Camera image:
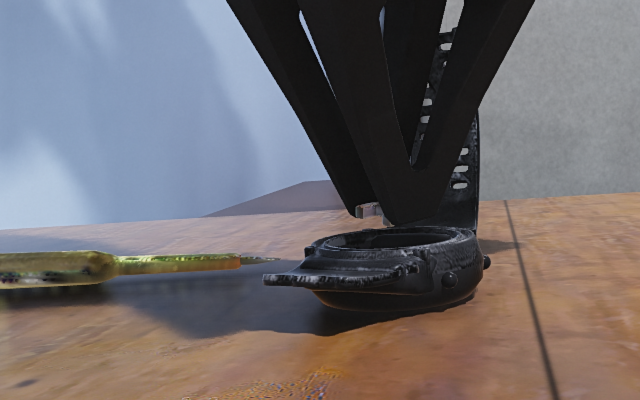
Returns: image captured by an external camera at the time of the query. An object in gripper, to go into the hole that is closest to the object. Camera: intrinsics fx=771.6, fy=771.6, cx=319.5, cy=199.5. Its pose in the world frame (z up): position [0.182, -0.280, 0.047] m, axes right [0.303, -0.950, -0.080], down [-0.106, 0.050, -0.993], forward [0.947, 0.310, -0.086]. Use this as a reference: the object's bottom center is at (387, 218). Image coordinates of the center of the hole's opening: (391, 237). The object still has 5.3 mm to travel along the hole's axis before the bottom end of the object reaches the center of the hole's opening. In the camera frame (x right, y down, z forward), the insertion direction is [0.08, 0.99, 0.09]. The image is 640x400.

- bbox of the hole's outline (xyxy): [327, 228, 457, 249]
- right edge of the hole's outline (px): (457, 233)
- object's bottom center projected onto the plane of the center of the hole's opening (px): (388, 237)
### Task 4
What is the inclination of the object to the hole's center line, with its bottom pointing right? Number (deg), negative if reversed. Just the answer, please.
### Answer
-4
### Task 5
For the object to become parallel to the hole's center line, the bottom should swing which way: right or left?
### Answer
right
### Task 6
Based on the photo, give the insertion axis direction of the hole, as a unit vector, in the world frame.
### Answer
[0.00, 0.00, -1.00]
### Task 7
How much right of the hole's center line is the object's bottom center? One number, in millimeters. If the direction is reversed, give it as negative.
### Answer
-0.8
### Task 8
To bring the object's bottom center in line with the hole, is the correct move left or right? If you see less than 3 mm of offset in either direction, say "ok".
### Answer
ok
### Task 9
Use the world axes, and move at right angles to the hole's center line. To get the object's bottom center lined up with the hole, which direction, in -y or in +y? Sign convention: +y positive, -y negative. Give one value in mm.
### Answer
-1.2
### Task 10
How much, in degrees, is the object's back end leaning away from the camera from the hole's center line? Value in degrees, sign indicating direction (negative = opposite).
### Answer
-8
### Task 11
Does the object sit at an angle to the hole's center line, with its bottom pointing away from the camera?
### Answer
yes
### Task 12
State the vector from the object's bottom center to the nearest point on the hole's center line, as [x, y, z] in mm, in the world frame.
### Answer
[-1.2, -1.2, 0.0]
